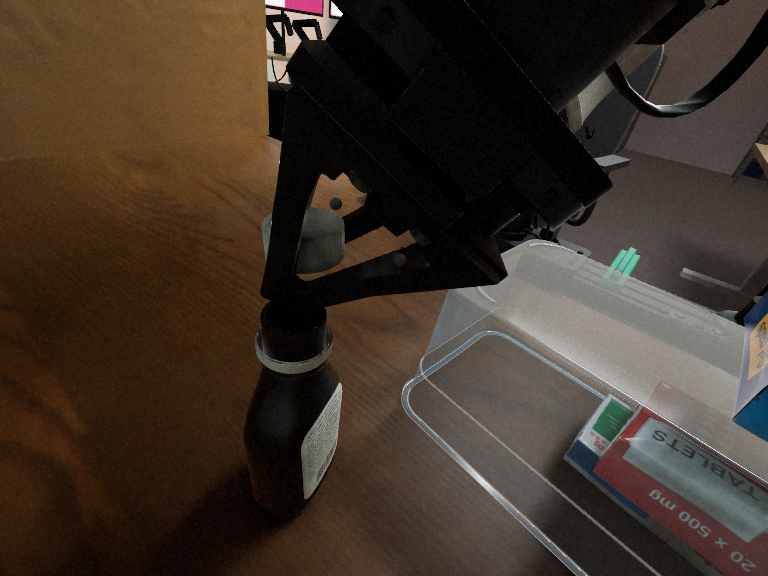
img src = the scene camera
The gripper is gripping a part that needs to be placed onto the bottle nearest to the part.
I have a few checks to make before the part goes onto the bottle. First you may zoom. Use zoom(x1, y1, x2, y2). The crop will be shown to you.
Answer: zoom(210, 190, 380, 360)
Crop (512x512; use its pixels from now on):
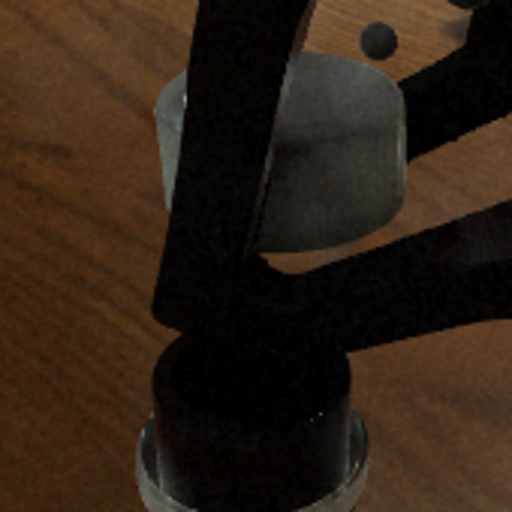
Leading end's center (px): [288, 192]
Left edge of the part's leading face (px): [165, 197]
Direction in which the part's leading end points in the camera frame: [-0.06, 0.83, 0.55]
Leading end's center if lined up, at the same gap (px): [250, 258]
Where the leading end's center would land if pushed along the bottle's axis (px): [288, 297]
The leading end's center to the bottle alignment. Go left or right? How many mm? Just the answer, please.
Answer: 5 mm left
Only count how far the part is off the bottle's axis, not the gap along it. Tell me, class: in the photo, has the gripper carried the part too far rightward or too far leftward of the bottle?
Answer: It has carried it too far rightward.
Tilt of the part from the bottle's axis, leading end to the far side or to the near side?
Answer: Near side
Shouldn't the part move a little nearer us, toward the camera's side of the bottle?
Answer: Yes
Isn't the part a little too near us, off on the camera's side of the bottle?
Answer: No
